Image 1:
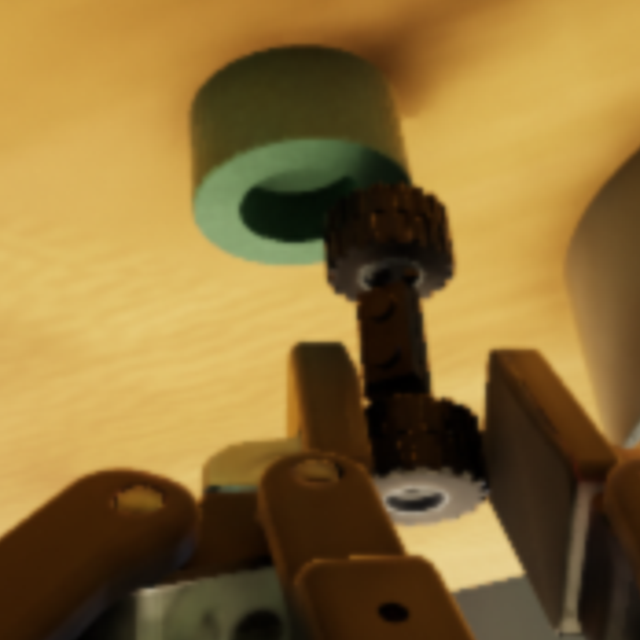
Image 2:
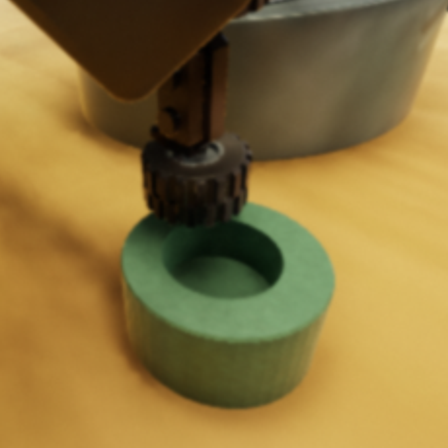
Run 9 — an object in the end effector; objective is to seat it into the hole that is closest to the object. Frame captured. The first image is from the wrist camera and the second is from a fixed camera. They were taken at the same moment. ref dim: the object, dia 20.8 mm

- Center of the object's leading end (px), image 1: [384, 218]
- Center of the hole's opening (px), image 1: [303, 207]
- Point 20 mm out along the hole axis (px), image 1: [314, 309]
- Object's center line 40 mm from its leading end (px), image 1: [409, 442]
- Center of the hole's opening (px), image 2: [219, 253]
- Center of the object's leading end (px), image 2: [193, 196]
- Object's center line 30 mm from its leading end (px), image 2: [195, 55]
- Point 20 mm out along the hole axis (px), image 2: [227, 162]
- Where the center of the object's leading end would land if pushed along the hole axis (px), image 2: [193, 213]
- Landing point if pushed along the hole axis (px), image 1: [381, 196]

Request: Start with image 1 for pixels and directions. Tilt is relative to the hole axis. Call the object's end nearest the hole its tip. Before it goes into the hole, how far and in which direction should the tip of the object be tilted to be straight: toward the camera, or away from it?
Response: 2° toward the camera

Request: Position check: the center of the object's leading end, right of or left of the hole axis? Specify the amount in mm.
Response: Right, 13 mm

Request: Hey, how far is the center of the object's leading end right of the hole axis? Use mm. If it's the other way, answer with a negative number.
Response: 13

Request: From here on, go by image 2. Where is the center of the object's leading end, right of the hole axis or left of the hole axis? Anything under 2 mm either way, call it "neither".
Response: Left

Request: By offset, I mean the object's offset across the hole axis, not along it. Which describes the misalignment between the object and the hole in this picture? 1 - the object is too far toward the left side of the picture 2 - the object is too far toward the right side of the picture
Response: 1
